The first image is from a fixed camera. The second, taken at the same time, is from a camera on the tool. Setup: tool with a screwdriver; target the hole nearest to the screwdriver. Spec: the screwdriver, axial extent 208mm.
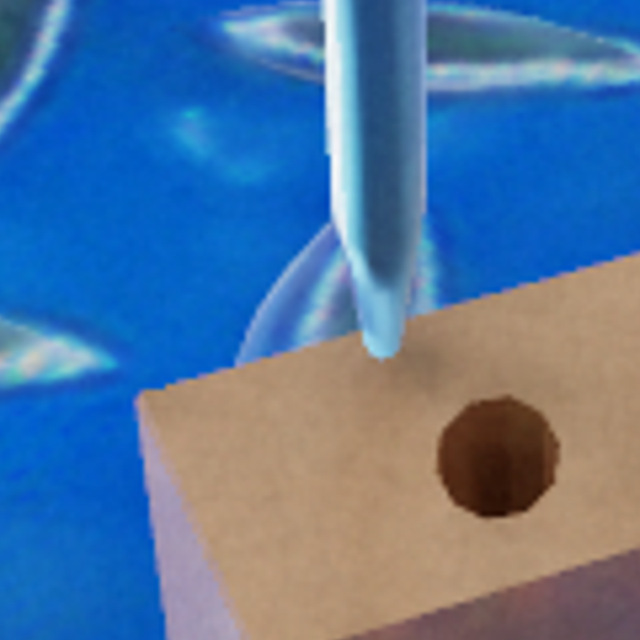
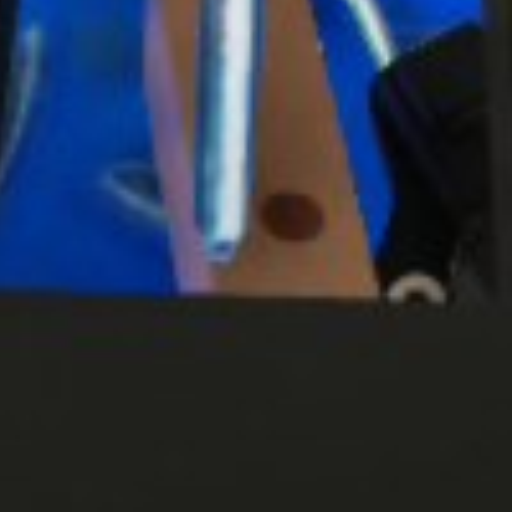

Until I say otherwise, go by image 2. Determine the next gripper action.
Shift the screwdriver 7.4 mm to the right and 4.9 mm further from the camera. Then push it straight in.

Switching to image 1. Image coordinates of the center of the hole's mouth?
(497, 457)

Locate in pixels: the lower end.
(384, 341)

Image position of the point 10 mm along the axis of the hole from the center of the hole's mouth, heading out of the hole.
(493, 298)

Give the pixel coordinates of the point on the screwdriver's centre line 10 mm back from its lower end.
(374, 181)

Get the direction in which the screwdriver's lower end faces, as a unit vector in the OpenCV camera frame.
[-0.04, 0.69, 0.73]

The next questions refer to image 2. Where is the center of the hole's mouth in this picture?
(292, 217)

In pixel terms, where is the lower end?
(219, 252)

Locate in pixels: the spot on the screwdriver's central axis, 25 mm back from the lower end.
(226, 150)

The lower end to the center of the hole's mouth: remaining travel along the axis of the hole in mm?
0.1 mm

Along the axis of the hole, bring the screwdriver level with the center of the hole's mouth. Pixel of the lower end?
(219, 253)

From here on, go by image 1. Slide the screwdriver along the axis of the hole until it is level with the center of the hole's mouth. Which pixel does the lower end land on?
(384, 343)

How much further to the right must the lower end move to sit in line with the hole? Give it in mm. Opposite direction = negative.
4.9

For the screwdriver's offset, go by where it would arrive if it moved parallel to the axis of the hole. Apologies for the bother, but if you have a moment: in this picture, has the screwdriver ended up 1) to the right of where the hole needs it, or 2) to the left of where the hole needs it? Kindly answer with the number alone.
2
